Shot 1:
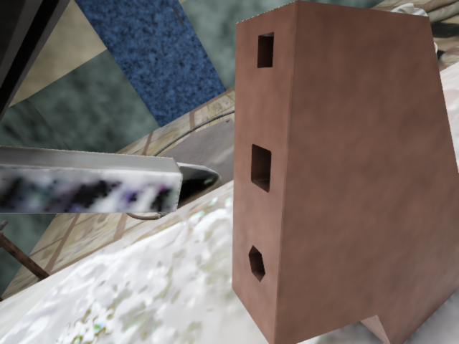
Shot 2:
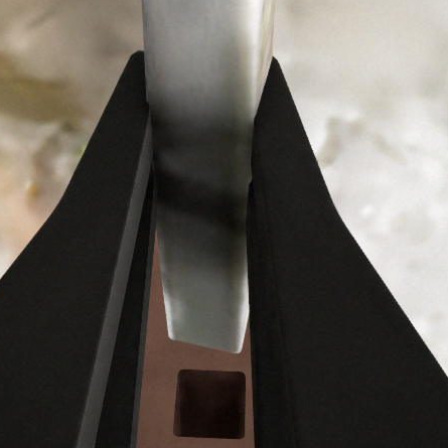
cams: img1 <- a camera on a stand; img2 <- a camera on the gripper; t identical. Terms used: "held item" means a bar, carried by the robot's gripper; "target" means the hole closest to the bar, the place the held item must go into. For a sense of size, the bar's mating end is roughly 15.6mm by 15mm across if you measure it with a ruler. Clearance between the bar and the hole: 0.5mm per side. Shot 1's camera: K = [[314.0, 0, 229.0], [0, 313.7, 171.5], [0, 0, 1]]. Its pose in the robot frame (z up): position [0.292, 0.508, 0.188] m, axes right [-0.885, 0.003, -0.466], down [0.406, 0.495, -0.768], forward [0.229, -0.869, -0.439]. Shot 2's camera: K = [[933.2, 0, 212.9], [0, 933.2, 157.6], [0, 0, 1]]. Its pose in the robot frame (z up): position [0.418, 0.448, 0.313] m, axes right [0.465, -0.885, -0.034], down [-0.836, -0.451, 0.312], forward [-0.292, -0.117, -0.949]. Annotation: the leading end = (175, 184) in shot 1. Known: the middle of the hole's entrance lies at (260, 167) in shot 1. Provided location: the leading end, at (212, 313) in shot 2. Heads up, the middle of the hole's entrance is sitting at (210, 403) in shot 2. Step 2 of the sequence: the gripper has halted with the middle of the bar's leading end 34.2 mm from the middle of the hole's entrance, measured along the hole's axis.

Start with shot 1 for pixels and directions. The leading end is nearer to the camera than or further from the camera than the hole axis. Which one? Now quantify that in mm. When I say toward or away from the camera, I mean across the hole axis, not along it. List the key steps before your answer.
Shot 1: leading end at (175, 184), hole at (260, 167)
Shot 2: leading end at (212, 313), hole at (210, 403)
Let g be the gap along the axis, d the offset away from shot 1's camera, and s the offset downward in shot 1
s ≈ 2.9 mm
In shot 1 it looks 30.7 mm out along the axis: 0.89 g + 0.46 d - 0.01 s = 30.7
In shot 2 it looks 0.0 mm across the axis (right is positive): 0.96 d - 0.29 s = 0.0
Solving: g = 34.1 mm, d = 0.9 mm
Final answer: further, 0.9 mm

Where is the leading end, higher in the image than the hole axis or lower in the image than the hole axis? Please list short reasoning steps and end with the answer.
Leading end at (175, 184), hole at (260, 167)
Gap along the axis ≈ 34.2 mm
Pushed straight in, it lands at (260, 174)
Its miss has a component of 7.2 px toward the bottom of the picture
Scale that way ≈ 2.51 px/mm
Offset = 7.2 / 2.51 = 2.9 mm
Final answer: lower

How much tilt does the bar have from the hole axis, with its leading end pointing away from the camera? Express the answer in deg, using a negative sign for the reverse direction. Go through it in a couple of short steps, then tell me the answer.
If it were straight, the bar would be seen about 78° from end-on
It's seen about 75° from end-on
Its tail end leans 78 - 75 = 3° nearer to the camera, so its leading end points further from the camera
Final answer: 3

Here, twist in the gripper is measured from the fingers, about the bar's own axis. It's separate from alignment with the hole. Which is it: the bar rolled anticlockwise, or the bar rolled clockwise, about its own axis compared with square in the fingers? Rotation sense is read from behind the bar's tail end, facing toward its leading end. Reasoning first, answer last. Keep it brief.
Across its leading end, its midline runs from (172, 202) to (179, 165)
Square in the fingers, that would run from (173, 204) to (178, 163)
So it's rolled about 12° clockwise
Final answer: clockwise

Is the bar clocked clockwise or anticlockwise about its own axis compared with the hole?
clockwise

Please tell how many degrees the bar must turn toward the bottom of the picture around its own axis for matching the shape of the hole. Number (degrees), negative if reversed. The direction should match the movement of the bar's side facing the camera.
-10

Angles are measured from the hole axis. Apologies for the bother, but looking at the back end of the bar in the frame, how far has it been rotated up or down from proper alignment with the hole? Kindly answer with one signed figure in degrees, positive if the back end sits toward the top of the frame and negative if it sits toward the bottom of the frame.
+8°

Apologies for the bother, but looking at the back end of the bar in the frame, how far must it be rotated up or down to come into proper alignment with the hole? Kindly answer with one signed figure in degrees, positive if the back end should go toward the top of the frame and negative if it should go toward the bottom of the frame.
-8°

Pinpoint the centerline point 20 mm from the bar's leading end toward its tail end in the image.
(116, 183)

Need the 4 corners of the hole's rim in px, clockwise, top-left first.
(251, 143), (271, 151), (269, 193), (250, 181)

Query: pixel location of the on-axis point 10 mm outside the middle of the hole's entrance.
(237, 170)

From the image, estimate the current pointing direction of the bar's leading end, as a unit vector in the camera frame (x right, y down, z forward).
[0.91, 0.04, 0.42]

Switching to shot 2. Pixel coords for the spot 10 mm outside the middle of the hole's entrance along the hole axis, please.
(210, 382)

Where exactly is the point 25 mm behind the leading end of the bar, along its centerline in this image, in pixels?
(212, 259)

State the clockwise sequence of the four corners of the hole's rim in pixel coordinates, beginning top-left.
(177, 368), (246, 371), (244, 439), (172, 436)

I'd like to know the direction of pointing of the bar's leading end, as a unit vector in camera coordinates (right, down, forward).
[0.00, 0.53, 0.85]

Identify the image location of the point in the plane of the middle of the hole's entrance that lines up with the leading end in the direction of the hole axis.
(210, 391)
